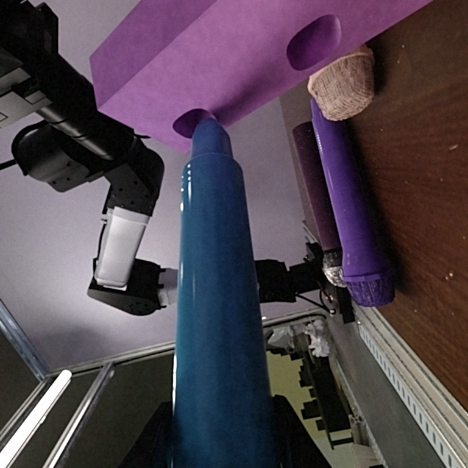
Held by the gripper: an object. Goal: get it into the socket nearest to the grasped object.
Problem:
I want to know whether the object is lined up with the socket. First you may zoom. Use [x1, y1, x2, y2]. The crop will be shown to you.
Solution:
[150, 80, 330, 260]
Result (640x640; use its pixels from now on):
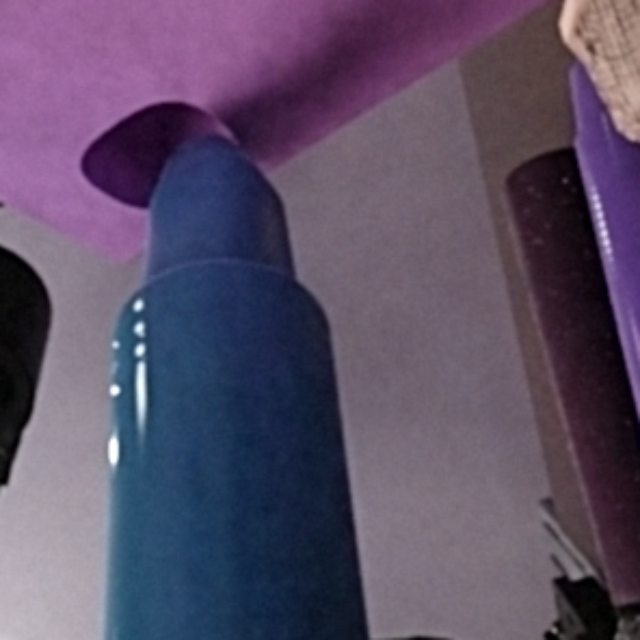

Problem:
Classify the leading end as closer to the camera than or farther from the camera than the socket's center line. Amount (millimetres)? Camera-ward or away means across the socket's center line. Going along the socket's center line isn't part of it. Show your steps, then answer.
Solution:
Leading end at [216, 176], socket at [160, 159]
Gap along the axis ≈ 3.8 mm
Pushed straight in, it lands at [211, 157]
Its miss has a component of 10.0 px farther from the camera
Scale that way ≈ 3.84 px/mm
Offset = 10.0 / 3.84 = 2.6 mm
Answer: Farther, 2.6 mm

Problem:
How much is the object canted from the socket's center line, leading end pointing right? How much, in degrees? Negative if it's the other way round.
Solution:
9

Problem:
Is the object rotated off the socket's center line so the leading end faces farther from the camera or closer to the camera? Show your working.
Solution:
If it were straight, the object would be seen about 55° from end-on
It's seen about 39° from end-on
Its rear end leans 55 - 39 = 16° closer to the camera, so its leading end points farther from the camera
Answer: Farther
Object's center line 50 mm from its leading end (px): [227, 414]
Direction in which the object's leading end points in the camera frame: [-0.07, -0.88, 0.47]
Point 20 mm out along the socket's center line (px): [187, 264]
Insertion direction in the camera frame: [-0.25, -0.95, 0.20]
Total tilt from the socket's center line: 19°
